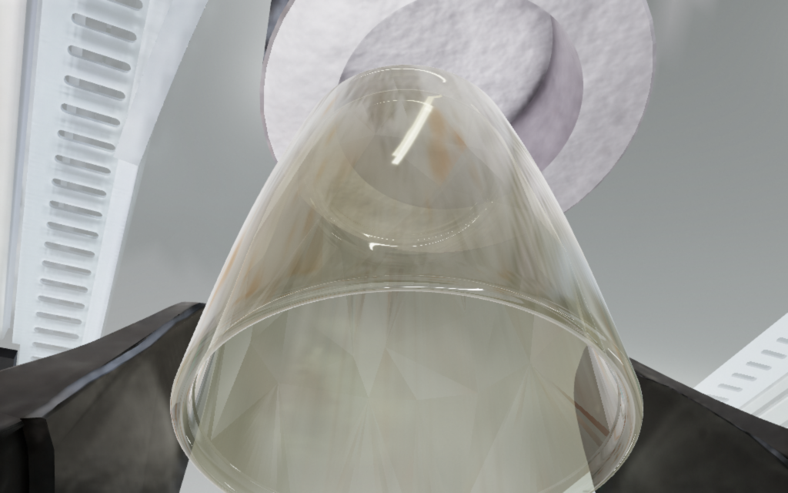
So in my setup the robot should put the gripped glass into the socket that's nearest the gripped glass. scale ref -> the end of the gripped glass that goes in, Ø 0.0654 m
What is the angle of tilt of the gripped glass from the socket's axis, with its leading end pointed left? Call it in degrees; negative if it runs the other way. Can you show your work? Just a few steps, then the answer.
Leading end at [405, 162]
50 mm back along its center line: [406, 310]
If it were straight, that would be at [430, 312]
The difference has a component of 23.0 px left
At about 5.1 px/mm, that's 23.0 / 5.1 = 4.5 mm
Its tail end leans asin(4.5 / 50) = 5° that way, so its leading end points right
Answer: -5
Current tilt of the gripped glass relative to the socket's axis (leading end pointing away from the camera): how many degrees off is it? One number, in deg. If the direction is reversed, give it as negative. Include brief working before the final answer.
Leading end at [405, 162]
50 mm back along its center line: [406, 310]
If it were straight, that would be at [430, 312]
The difference has a component of 6.4 px toward the camera
At about 3.37 px/mm, that's 6.4 / 3.37 = 1.9 mm
Its tail end leans asin(1.9 / 50) = 2° that way, so its leading end points away from the camera
Answer: 2
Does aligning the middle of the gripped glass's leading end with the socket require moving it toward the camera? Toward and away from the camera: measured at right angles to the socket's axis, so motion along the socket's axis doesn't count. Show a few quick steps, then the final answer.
Leading end at [405, 162], socket at [459, 113]
Gap along the axis ≈ 23.6 mm
Pushed straight in, it lands at [397, 112]
Its miss has a component of 15.7 px toward the camera
Scale that way ≈ 3.06 px/mm
Offset = 15.7 / 3.06 = 5.1 mm
Answer: no
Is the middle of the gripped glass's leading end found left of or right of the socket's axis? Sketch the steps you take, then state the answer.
Leading end at [405, 162], socket at [459, 113]
Gap along the axis ≈ 23.6 mm
Pushed straight in, it lands at [397, 112]
Its miss has a component of 59.9 px left
Scale that way ≈ 3.58 px/mm
Offset = 59.9 / 3.58 = 16.7 mm
Answer: left
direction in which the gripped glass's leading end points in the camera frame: [0.01, -0.67, 0.74]
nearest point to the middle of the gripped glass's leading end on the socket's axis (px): [473, 162]
